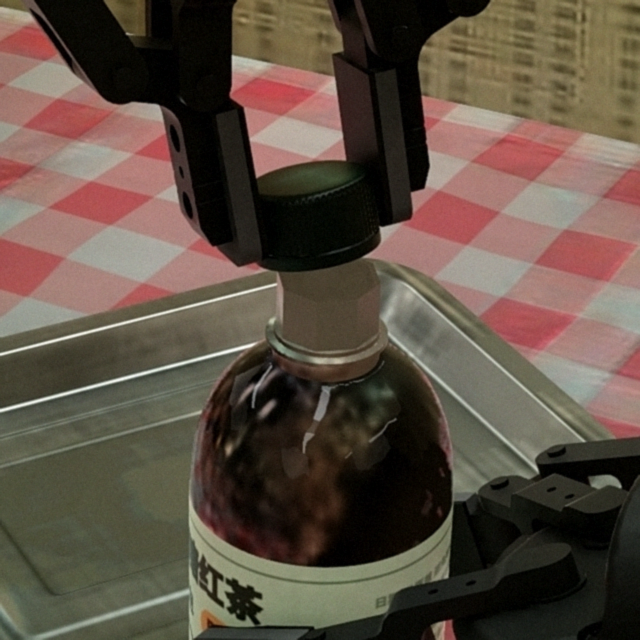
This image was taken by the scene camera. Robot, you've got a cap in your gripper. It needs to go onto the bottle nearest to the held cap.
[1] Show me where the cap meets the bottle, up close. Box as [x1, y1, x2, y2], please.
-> [160, 80, 410, 330]
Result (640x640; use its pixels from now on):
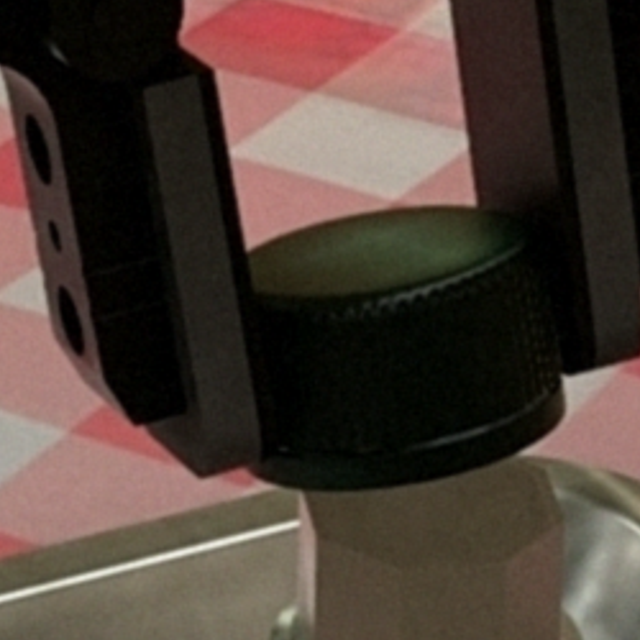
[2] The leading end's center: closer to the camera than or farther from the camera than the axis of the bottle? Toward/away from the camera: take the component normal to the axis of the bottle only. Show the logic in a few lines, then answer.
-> Leading end at (404, 435), bottle at (431, 501)
Gap along the axis ≈ 7.8 mm
Pushed straight on, it lands at (402, 511)
Its miss has a component of 10.5 px closer to the camera
Scale that way ≈ 5.46 px/mm
Offset = 10.5 / 5.46 = 1.9 mm
Answer: closer
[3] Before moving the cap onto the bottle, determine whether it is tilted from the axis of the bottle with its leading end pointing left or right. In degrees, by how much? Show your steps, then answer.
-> Leading end at (404, 435)
10 mm back along its center line: (385, 330)
If it were straight, that would be at (406, 336)
The difference has a component of 21.0 px left
At about 11.24 px/mm, that's 21.0 / 11.24 = 1.9 mm
Its back end leans asin(1.9 / 10) = 11° that way, so its leading end points right
Answer: 11 degrees right
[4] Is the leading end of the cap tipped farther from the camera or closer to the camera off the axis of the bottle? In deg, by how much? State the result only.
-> 11 degrees closer
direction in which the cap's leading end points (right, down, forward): [0.16, 0.93, 0.33]
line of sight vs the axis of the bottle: 60 degrees
